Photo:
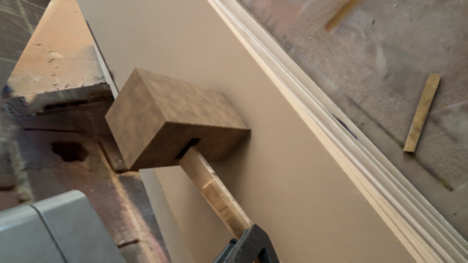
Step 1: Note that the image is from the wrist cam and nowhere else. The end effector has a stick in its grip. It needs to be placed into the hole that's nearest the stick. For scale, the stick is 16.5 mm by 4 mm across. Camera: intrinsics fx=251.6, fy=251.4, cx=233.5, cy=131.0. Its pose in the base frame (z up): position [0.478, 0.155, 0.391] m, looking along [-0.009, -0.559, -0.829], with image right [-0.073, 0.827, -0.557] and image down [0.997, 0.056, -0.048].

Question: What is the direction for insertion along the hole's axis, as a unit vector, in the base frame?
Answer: [-0.71, -0.70, 0.00]

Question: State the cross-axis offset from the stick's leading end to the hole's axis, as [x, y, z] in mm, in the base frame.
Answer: [-1.3, 1.3, -2.0]

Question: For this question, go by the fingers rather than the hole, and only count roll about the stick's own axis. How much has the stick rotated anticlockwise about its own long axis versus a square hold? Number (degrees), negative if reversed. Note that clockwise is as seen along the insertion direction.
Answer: 3

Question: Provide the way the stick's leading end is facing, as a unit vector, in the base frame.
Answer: [-0.72, -0.65, 0.26]

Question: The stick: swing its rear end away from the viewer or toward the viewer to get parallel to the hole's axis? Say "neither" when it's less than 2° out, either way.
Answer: Toward

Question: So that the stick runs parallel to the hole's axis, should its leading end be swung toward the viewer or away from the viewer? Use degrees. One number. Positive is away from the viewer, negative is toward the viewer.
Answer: 13

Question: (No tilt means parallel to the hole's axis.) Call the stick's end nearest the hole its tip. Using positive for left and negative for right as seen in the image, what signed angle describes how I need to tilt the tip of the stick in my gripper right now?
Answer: -7°
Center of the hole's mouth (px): (187, 148)
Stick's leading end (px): (185, 152)
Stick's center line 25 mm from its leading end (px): (209, 183)
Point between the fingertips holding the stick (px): (247, 240)
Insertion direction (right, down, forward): [-0.53, -0.75, 0.40]
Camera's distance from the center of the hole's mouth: 16.7 cm
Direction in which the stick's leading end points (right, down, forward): [-0.63, -0.76, 0.15]
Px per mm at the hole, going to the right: 1.6
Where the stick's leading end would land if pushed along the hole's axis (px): (184, 150)
